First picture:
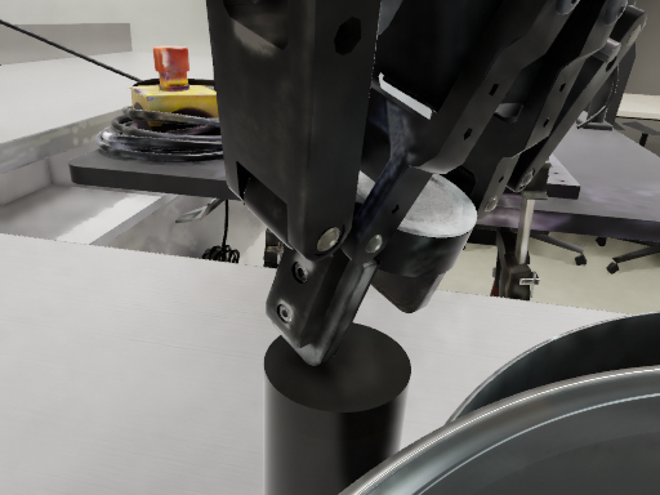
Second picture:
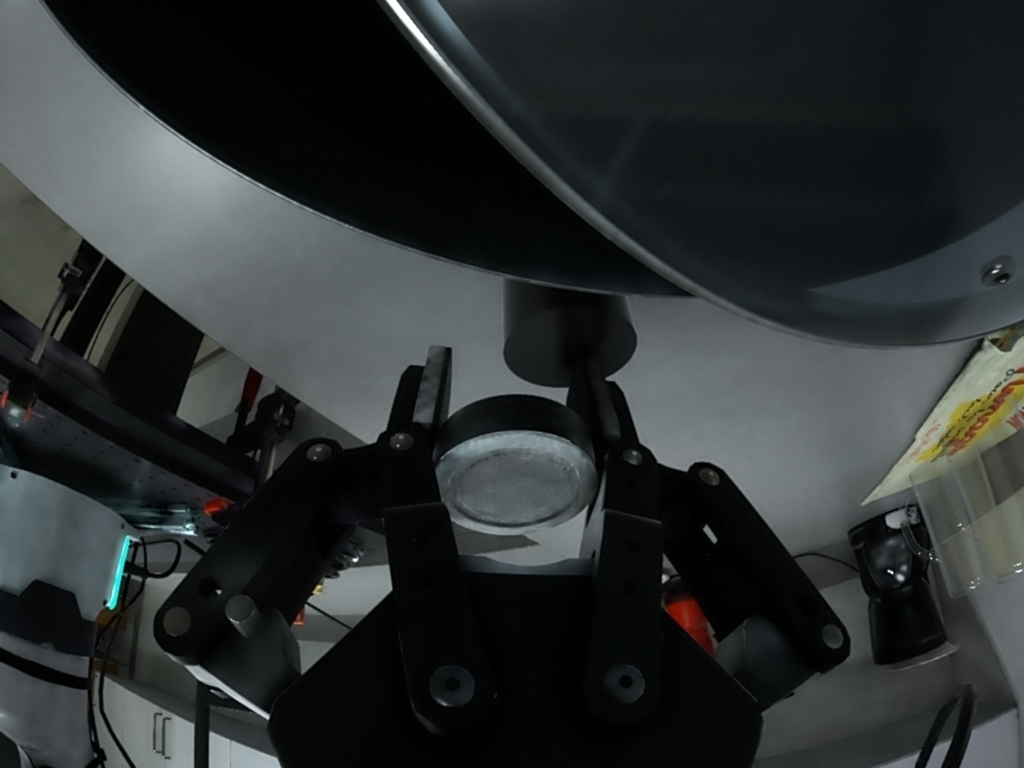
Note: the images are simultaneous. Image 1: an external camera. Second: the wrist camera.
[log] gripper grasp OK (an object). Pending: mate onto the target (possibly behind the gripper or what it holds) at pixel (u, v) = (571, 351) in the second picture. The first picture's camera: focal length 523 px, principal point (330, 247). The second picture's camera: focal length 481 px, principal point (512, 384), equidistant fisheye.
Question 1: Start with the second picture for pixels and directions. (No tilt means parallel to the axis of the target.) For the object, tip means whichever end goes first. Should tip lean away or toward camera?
toward

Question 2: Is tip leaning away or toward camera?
away

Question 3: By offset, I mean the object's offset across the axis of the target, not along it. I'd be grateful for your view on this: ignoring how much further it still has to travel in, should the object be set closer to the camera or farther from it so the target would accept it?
farther

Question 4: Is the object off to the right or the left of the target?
It's off to the left.

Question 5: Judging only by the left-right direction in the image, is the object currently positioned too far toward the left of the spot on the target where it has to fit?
Yes
